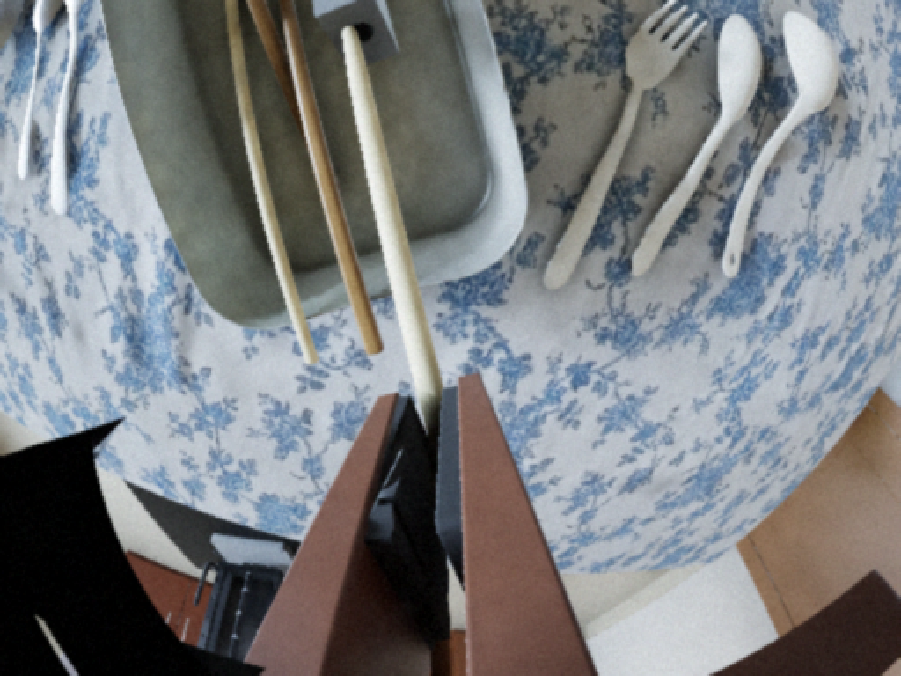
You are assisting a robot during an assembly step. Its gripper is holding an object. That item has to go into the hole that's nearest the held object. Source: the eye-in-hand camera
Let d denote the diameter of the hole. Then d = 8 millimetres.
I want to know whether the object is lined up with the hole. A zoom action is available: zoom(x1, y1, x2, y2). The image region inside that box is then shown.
zoom(260, 0, 440, 180)
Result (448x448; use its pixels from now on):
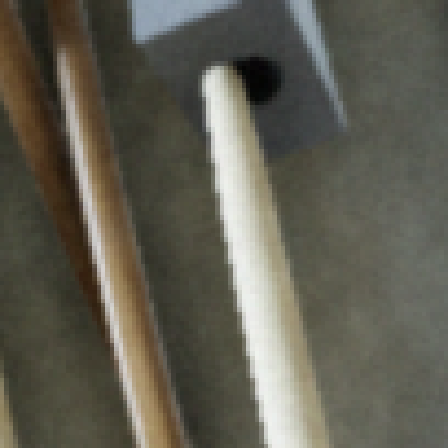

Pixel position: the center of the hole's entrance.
[249, 82]

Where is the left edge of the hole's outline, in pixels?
[213, 90]

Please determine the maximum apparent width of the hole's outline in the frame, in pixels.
72

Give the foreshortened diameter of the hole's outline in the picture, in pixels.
48

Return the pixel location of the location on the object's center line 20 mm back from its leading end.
[245, 195]

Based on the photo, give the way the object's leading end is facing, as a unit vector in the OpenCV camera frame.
[-0.24, -0.97, 0.04]

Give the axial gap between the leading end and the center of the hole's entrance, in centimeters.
0.10

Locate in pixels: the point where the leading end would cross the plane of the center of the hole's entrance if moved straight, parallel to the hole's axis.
[220, 69]

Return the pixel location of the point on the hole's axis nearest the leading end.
[250, 88]

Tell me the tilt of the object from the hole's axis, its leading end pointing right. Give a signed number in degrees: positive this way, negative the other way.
0

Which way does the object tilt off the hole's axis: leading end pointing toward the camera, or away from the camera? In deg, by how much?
0 degrees

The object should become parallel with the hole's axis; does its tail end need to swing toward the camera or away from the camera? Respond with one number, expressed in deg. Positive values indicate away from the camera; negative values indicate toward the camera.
0

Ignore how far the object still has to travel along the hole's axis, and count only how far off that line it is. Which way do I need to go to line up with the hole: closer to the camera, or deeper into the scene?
Deeper into the scene.

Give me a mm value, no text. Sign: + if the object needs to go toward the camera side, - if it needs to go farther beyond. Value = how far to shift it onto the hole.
-3.2
